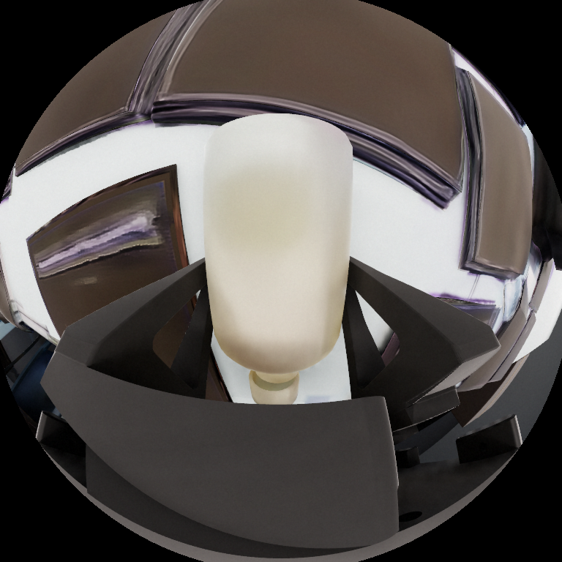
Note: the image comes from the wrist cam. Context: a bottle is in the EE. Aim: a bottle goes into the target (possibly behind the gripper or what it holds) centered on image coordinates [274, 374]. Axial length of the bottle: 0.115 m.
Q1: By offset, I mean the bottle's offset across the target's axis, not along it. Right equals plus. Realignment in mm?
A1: -1.8 mm
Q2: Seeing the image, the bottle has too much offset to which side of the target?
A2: The right
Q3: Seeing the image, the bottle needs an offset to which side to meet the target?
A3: The left
